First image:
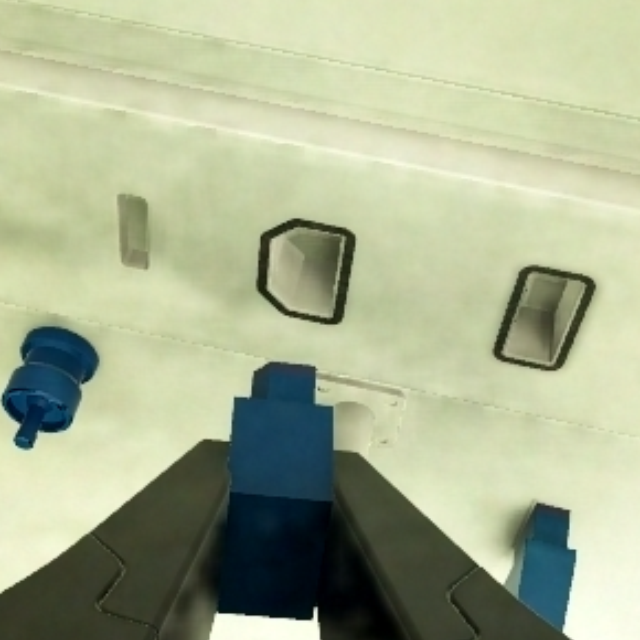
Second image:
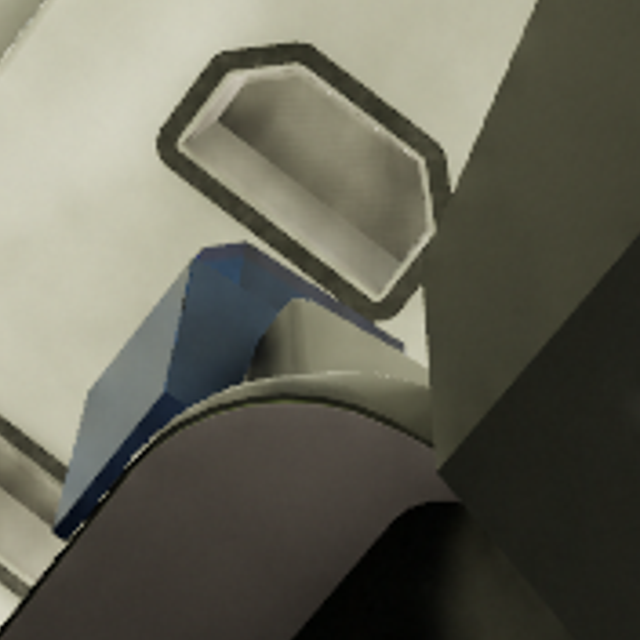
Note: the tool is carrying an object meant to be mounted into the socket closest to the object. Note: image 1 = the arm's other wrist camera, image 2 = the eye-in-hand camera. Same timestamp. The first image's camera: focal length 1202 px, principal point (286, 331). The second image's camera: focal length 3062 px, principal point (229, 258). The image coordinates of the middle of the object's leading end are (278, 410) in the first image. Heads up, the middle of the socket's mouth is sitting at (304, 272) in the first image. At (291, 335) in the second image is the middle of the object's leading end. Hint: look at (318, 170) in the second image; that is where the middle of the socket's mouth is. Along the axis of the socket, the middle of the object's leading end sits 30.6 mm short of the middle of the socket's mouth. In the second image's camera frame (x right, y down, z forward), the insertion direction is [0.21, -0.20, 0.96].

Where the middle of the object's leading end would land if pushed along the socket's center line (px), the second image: (368, 243)

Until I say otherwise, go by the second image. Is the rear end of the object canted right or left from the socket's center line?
Right

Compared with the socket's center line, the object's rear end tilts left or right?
Right
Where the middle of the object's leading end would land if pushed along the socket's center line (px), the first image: (321, 247)

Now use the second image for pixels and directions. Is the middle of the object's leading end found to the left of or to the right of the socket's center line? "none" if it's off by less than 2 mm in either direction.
Right

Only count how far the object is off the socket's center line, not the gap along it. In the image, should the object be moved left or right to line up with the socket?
Left
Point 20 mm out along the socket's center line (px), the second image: (266, 220)
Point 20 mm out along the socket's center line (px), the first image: (276, 373)
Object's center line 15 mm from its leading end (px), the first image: (274, 489)

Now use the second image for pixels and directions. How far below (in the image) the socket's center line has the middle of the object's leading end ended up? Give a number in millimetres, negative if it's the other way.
+5

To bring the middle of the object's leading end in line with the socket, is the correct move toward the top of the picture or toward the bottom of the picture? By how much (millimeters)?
5 mm up

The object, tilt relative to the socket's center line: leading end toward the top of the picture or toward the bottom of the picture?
Up

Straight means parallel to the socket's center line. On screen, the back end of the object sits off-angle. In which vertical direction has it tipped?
Down

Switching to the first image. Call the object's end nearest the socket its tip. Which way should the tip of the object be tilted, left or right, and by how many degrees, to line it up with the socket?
Right, 8 degrees

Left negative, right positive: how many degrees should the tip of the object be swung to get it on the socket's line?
8°

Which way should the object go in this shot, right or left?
It should go left.

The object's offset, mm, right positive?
2 mm
